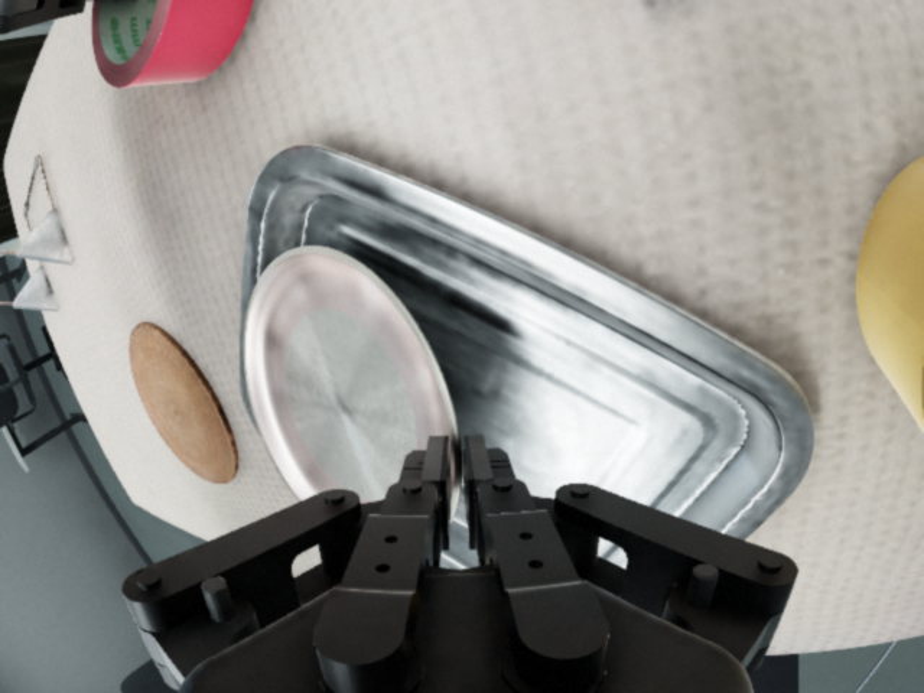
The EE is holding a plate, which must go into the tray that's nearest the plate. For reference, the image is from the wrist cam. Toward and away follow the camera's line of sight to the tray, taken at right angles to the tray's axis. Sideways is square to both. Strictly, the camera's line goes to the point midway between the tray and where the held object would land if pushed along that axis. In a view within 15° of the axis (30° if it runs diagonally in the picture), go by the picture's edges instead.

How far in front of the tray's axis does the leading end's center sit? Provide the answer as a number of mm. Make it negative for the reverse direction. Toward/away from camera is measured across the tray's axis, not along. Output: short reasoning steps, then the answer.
Leading end at (342, 408), tray at (451, 438)
Gap along the axis ≈ 13.8 mm
Pushed straight in, it lands at (360, 393)
Its miss has a component of 33.3 px away from the viewer
Scale that way ≈ 1.54 px/mm
Offset = 33.3 / 1.54 = 21.6 mm
Final answer: -21.6
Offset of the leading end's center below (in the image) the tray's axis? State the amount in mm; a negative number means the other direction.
-42.2
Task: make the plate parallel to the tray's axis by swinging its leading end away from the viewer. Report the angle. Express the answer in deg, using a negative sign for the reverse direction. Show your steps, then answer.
Leading end at (342, 408)
10 mm back along its center line: (325, 416)
If it were straight, that would be at (328, 420)
The difference has a component of 0.1 px away from the viewer
At about 1.39 px/mm, that's 0.1 / 1.39 = 0.1 mm
Its tail end leans asin(0.1 / 10) = 1° that way, so its leading end points toward the viewer
Final answer: +1
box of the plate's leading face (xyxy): [275, 285, 438, 518]
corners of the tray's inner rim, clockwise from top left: (271, 159), (813, 432), (594, 635), (253, 425)
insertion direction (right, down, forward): [0.42, -0.40, 0.81]
